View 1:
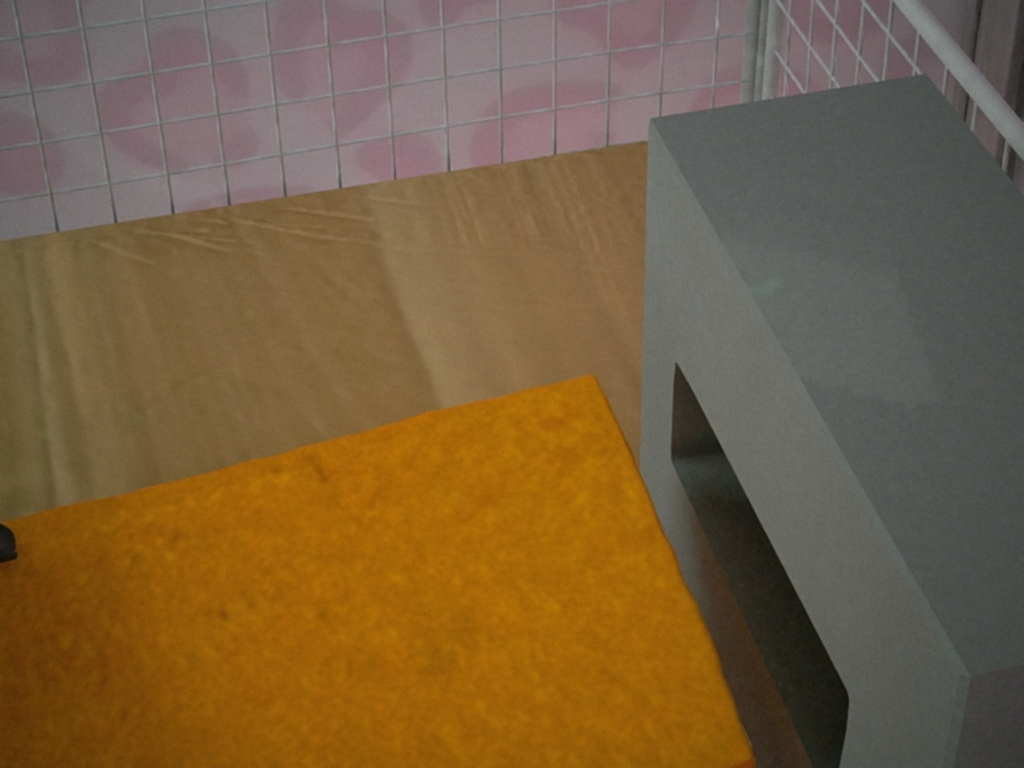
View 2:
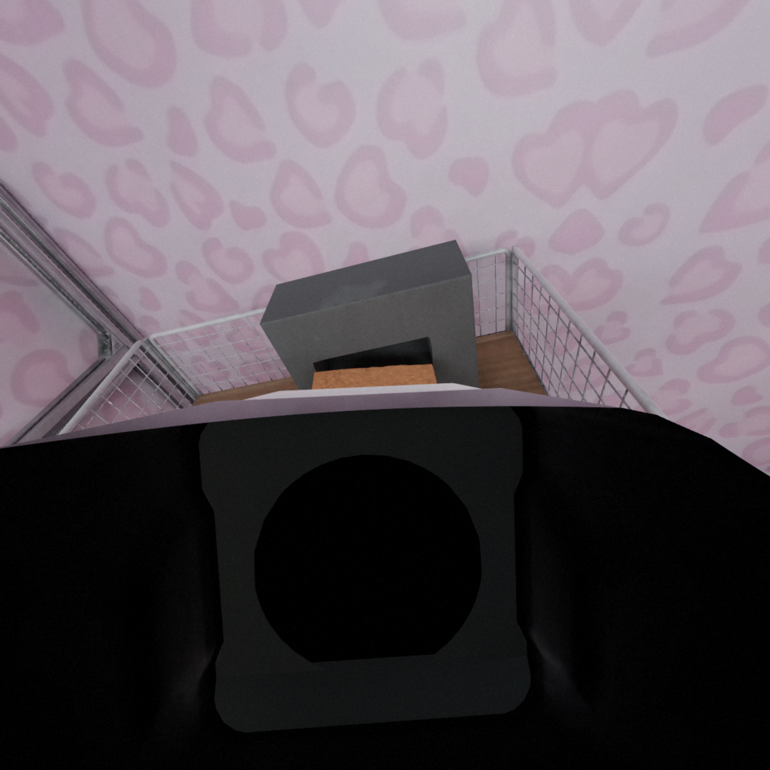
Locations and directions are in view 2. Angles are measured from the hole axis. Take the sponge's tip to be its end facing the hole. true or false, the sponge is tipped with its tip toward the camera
true
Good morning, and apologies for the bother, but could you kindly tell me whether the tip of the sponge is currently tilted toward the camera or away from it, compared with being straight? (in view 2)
Toward
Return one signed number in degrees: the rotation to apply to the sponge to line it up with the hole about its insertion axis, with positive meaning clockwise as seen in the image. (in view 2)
-12.3
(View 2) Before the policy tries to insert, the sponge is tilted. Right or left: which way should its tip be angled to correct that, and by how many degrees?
Right, 1.6 degrees
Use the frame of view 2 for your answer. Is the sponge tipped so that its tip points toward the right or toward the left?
Its tip points toward the left.
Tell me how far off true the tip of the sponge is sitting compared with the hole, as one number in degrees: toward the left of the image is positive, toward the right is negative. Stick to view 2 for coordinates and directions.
1.6°
